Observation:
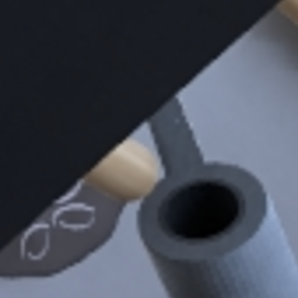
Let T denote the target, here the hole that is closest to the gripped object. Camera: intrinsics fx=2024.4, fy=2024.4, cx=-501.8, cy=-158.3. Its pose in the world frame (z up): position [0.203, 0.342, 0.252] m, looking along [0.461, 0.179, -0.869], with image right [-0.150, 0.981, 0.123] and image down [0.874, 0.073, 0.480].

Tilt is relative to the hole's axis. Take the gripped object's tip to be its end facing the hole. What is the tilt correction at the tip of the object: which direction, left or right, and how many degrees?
Left, 22°
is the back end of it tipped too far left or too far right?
left
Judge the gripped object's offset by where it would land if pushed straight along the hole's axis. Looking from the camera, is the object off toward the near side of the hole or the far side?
Far side
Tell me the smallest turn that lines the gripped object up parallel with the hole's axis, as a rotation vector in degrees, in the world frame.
[5, -7, -23]
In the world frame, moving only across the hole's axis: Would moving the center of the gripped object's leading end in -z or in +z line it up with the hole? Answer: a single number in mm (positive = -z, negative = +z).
-5
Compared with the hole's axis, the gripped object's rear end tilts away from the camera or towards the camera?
Towards
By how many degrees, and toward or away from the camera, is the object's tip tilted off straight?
13 degrees, away from the camera.
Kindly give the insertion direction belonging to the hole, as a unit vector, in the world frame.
[0.81, 0.59, 0.00]
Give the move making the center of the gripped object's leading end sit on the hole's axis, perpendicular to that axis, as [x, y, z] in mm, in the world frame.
[-2.7, 3.8, 4.9]
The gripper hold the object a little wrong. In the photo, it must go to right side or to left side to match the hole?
Right side
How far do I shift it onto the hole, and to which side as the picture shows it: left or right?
5 mm to the right
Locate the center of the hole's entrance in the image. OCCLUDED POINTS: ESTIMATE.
[201, 210]
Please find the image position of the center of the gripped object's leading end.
[135, 176]
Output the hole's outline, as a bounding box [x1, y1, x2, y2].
[164, 182, 238, 239]
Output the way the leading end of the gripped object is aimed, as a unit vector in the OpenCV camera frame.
[0.74, 0.43, 0.52]
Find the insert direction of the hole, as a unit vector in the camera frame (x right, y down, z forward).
[0.45, 0.75, 0.48]
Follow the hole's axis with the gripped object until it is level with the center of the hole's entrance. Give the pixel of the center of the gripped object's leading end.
[146, 200]
